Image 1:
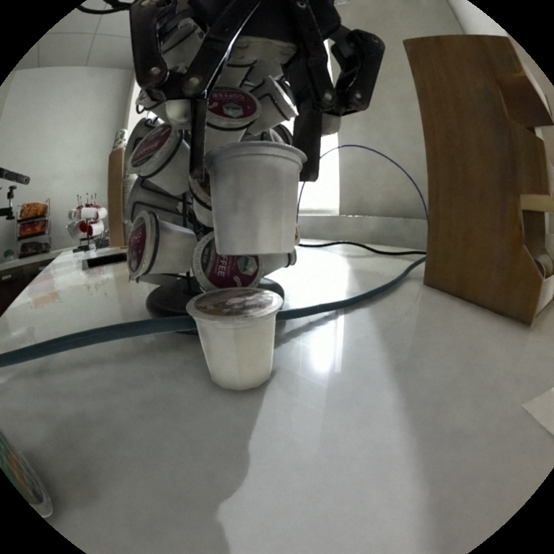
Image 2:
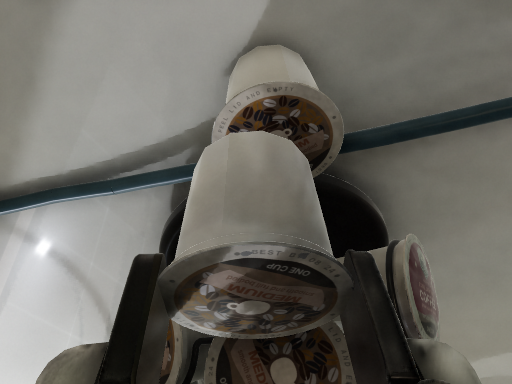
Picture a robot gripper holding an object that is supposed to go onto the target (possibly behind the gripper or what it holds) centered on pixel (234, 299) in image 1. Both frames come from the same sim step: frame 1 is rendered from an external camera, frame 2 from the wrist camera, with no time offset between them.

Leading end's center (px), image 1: (255, 252)
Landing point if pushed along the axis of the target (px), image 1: (257, 301)
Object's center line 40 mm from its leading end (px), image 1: (254, 170)
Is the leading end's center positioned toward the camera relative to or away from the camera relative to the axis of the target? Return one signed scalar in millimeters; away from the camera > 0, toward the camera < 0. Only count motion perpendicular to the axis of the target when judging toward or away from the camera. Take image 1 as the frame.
-4.7
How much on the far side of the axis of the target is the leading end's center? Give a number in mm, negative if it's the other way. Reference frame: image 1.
-4.7
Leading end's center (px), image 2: (252, 172)
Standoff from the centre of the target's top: 24.4 mm
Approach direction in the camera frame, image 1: [0.01, 0.97, 0.24]
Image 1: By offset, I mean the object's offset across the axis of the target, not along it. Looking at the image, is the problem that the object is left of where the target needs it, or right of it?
It's right of it.
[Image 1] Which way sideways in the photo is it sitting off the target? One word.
right
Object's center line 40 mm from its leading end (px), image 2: (254, 282)
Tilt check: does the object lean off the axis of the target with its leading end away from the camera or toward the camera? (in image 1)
Toward
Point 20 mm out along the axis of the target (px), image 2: (282, 178)
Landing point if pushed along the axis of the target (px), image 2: (249, 128)
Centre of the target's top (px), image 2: (278, 142)
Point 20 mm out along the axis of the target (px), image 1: (231, 261)
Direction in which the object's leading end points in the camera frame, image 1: [0.02, 0.99, 0.16]
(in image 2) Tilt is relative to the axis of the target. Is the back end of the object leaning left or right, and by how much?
Left, 1.7°
